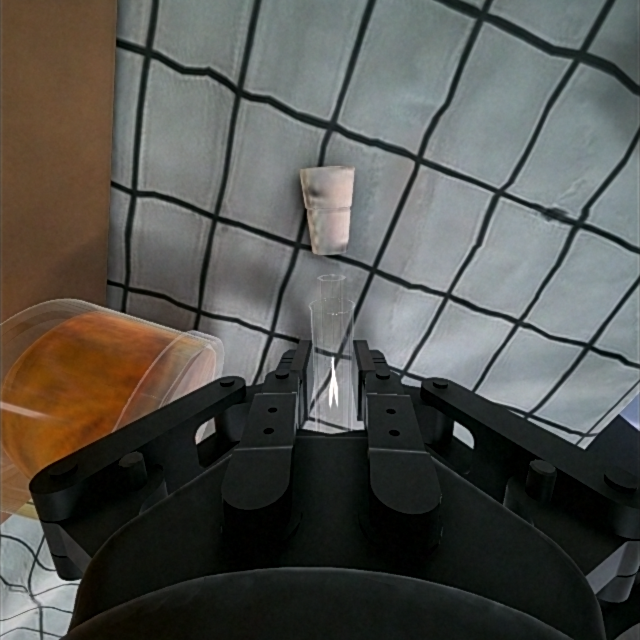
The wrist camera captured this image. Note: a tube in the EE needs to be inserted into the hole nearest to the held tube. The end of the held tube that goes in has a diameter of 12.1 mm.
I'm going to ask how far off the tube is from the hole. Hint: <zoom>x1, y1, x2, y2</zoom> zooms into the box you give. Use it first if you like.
<zoom>270, 210, 410, 350</zoom>
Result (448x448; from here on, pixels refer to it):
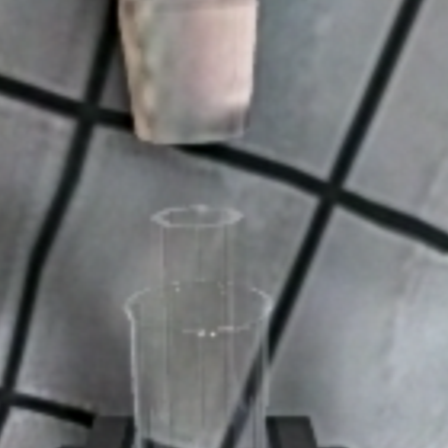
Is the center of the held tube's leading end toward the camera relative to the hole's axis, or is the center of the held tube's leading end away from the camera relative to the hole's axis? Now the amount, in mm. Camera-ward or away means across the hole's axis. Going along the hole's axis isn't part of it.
Unclear from this view: probably between 2.0 mm toward and 8.0 mm away. A closer look or another angle would help.
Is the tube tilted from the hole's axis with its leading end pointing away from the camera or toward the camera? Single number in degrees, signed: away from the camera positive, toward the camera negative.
1
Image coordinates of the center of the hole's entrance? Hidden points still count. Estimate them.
[192, 133]
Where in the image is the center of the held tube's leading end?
[197, 216]
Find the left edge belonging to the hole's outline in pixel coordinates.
[141, 136]
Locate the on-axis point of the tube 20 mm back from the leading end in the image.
[199, 353]
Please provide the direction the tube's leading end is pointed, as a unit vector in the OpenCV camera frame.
[-0.03, -0.93, -0.36]
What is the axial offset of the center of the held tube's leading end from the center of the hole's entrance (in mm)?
11.3 mm
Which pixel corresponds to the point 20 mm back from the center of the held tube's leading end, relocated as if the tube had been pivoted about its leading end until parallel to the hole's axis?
[202, 352]
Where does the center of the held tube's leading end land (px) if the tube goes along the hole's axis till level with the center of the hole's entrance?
[193, 133]
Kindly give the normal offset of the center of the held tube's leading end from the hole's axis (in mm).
0.2 mm
